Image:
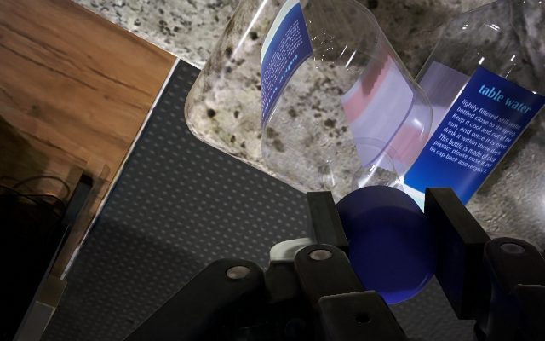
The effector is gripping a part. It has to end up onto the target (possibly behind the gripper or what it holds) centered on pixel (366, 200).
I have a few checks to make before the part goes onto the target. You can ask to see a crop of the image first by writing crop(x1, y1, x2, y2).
crop(280, 130, 460, 310)
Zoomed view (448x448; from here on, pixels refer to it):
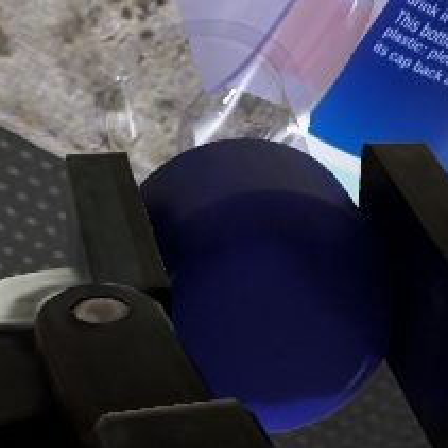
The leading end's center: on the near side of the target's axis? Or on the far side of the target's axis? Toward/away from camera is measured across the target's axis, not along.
Far side
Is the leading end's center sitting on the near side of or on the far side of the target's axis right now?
Far side
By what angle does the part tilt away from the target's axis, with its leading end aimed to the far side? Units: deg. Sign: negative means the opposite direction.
+12
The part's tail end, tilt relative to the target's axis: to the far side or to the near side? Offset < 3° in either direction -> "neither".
Near side
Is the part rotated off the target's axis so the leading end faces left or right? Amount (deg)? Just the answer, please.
4° left
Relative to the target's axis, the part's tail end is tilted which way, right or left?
Right
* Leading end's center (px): (235, 253)
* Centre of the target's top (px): (214, 176)
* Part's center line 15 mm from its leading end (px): (260, 309)
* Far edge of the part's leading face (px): (268, 357)
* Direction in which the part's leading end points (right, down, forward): [-0.02, -0.32, 0.95]
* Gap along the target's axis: 13 mm
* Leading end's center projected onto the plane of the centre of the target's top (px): (216, 192)
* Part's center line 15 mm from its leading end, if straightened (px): (259, 333)
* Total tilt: 13°
